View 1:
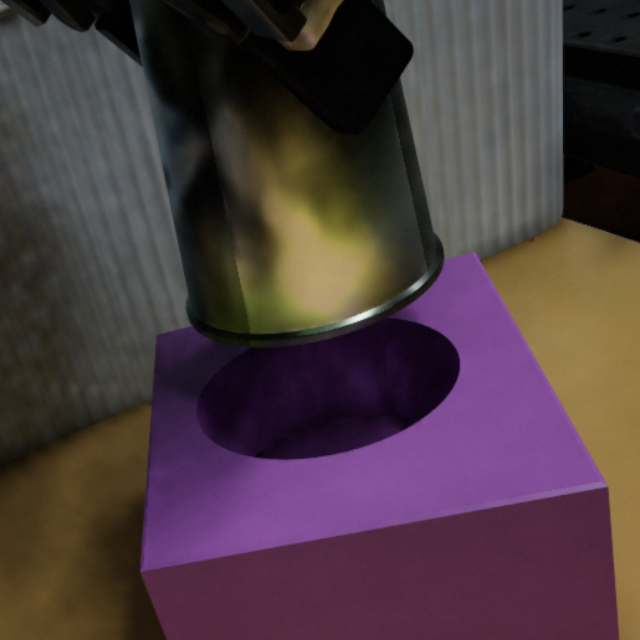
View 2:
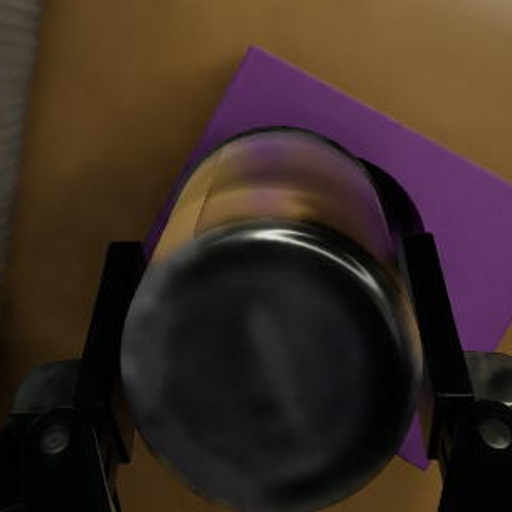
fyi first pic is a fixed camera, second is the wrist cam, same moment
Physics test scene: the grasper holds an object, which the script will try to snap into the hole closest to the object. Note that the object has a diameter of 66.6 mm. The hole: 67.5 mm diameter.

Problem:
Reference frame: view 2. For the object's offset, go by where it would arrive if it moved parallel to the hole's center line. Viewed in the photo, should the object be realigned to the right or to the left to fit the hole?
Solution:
Right
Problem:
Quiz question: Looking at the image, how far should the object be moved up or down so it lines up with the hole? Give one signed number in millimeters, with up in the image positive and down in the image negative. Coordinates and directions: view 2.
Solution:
-10.9 mm
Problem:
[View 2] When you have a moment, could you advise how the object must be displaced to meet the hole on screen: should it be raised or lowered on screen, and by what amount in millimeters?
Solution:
Lowered, 10.9 mm
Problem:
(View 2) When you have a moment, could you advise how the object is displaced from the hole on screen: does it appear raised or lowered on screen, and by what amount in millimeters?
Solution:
Raised, 10.9 mm
